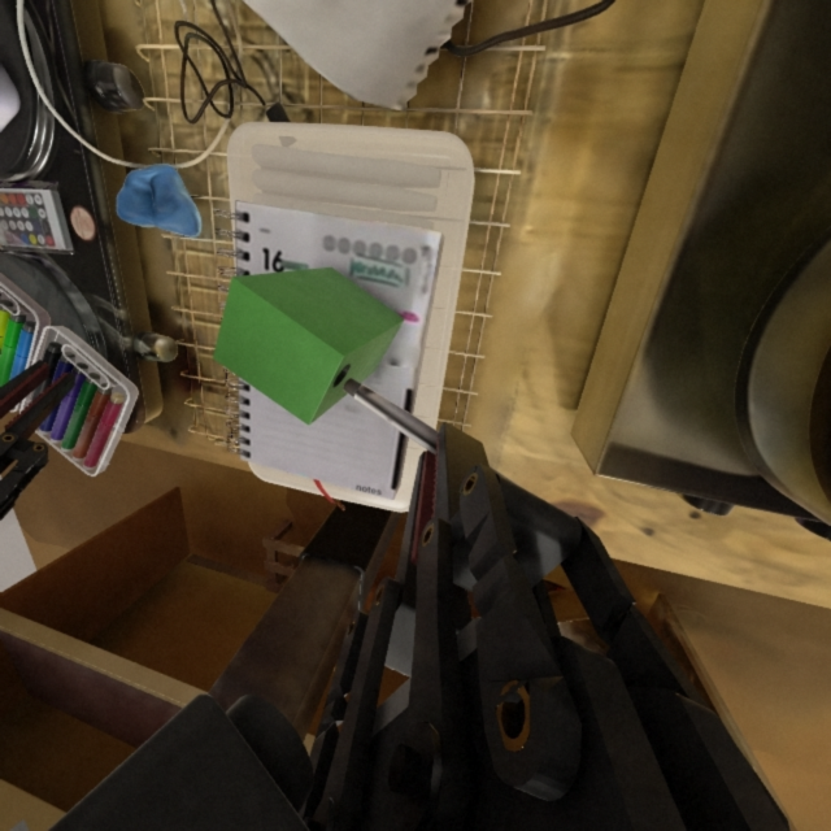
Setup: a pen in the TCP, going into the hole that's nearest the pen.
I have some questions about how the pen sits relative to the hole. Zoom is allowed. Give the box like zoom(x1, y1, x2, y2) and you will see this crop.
zoom(310, 310, 440, 440)
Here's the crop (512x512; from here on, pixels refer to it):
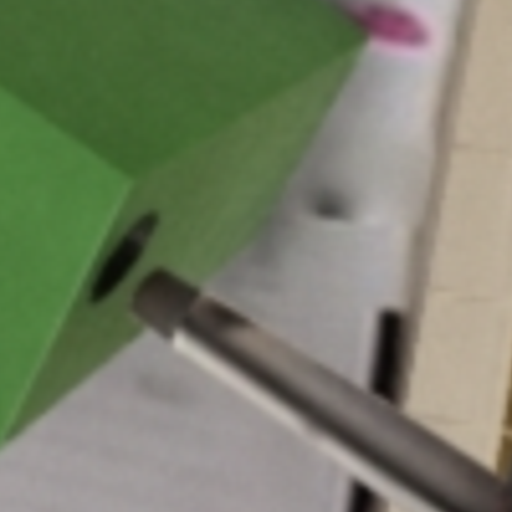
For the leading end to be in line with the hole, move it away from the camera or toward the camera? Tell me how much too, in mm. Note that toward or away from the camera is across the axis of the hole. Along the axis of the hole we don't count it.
Unclear from this view: probably between 0 mm and 13 mm away. I'd look again from closer, or from another side.
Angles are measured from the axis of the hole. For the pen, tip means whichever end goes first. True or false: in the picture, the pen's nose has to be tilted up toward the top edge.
True
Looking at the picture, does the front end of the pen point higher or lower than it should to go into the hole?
lower
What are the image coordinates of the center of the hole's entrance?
[123, 258]
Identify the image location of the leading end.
[142, 287]
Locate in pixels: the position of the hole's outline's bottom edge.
[94, 298]
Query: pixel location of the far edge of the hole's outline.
[132, 264]
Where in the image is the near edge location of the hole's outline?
[114, 251]
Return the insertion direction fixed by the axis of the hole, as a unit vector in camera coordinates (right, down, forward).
[-0.82, -0.58, -0.02]
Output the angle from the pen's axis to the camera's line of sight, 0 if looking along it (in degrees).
77
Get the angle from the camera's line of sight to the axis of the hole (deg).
77
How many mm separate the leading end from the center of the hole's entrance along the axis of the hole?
5 mm
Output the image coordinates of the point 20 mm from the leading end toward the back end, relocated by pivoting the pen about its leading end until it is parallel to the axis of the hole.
[272, 379]
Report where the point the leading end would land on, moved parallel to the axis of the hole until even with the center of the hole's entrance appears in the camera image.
[107, 262]
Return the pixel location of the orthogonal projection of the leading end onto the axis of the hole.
[158, 282]
